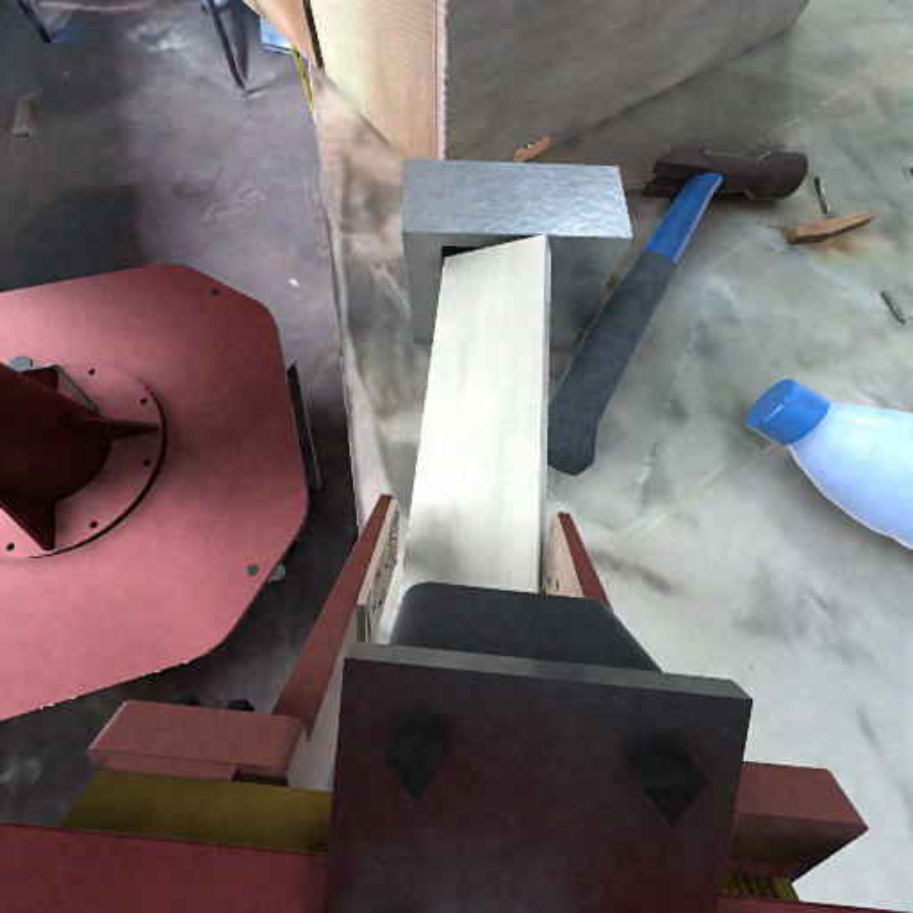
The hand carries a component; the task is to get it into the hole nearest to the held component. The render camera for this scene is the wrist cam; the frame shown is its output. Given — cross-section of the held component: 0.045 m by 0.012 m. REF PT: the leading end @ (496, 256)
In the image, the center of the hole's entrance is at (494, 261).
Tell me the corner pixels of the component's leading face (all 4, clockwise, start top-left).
(443, 256), (547, 232), (551, 256), (453, 276)

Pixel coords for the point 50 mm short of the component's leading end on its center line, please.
(488, 354)

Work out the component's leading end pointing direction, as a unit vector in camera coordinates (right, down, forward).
[0.09, -0.94, 0.32]

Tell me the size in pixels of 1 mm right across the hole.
2.2

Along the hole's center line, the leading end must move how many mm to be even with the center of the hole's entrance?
2.6 mm

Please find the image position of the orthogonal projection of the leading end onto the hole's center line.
(494, 265)

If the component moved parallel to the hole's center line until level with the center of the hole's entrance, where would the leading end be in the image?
(496, 251)

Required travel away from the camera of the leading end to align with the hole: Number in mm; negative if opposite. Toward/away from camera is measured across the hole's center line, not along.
5.1

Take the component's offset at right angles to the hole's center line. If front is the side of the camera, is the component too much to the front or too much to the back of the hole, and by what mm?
Too much to the front, 5.1 mm.

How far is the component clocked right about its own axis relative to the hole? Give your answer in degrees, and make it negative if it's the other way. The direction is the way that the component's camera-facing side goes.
-23

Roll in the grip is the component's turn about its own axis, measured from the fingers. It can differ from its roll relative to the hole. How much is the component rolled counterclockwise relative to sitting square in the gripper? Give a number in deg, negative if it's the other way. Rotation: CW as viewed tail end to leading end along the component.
23

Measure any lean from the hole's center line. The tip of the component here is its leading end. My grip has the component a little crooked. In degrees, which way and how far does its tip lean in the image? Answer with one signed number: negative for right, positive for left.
-6°

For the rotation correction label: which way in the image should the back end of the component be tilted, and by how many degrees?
Right, 6°

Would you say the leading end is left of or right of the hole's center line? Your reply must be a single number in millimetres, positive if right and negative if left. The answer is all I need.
1.1
